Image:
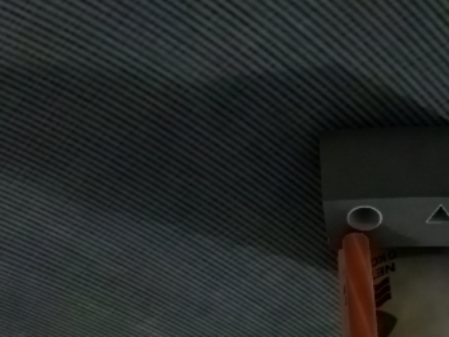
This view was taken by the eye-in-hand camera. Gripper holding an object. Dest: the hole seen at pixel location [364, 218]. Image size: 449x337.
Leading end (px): (355, 240)
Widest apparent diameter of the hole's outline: 32 px
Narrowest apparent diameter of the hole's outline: 22 px
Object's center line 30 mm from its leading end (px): (361, 311)
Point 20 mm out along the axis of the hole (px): (368, 261)
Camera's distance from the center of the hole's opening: 22.6 cm
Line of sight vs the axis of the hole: 43 deg
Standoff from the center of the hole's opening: 0.0020 m
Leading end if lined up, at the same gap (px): (364, 222)
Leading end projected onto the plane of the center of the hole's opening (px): (355, 236)
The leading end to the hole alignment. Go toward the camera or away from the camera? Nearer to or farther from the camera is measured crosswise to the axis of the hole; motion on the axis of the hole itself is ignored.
Toward
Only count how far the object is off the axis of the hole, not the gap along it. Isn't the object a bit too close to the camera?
No
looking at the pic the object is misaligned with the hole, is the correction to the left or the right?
to the right
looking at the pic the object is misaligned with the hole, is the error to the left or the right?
to the left
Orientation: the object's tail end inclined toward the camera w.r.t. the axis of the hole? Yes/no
No
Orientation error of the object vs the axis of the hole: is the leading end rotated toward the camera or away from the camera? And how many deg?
Toward, 5 deg
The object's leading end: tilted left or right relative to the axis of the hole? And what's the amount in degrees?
0 deg
